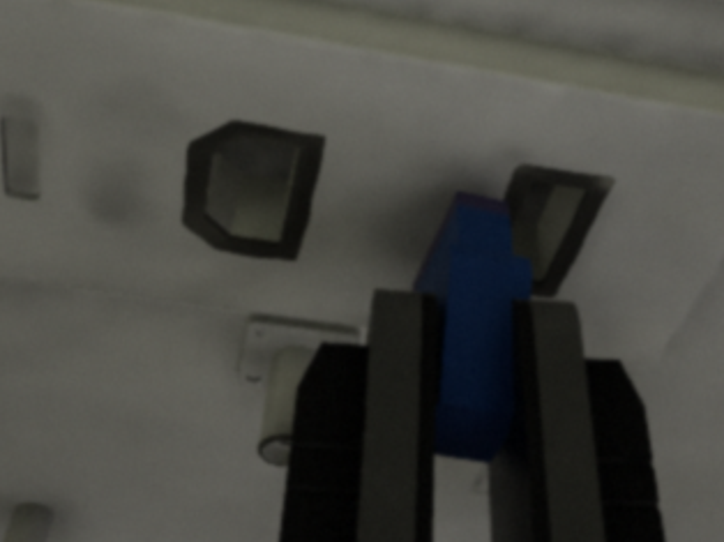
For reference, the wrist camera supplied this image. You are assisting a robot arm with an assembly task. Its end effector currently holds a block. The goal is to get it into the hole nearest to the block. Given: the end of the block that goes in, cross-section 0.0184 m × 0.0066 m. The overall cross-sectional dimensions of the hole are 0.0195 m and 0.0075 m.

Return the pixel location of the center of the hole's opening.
(537, 235)

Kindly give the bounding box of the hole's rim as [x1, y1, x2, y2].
[493, 183, 585, 283]

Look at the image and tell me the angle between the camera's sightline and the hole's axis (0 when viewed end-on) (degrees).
50°

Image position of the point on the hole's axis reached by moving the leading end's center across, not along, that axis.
(539, 254)

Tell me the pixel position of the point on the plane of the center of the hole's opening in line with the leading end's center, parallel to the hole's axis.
(458, 226)

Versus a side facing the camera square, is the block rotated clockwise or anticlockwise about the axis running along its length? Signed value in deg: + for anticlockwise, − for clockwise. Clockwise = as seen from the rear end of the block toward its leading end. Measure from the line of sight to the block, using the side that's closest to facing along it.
-20

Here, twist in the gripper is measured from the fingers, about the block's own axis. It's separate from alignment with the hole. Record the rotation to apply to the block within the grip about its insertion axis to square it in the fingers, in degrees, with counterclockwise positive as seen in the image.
+11°

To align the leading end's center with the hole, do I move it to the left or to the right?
Right

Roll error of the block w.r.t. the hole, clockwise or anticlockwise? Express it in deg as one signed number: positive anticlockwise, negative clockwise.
-4

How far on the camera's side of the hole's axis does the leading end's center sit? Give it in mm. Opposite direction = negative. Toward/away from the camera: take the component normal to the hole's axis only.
2.8

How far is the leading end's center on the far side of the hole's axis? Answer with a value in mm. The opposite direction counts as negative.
-2.8

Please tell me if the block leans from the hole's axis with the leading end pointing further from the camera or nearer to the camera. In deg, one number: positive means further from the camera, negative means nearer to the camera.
1

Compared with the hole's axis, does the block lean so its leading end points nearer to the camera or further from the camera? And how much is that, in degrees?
Further, 1°

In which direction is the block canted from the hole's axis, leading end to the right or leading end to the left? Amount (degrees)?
0°

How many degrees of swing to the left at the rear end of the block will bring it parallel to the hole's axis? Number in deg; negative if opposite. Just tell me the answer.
0

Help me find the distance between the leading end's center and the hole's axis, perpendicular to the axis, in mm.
10.5 mm
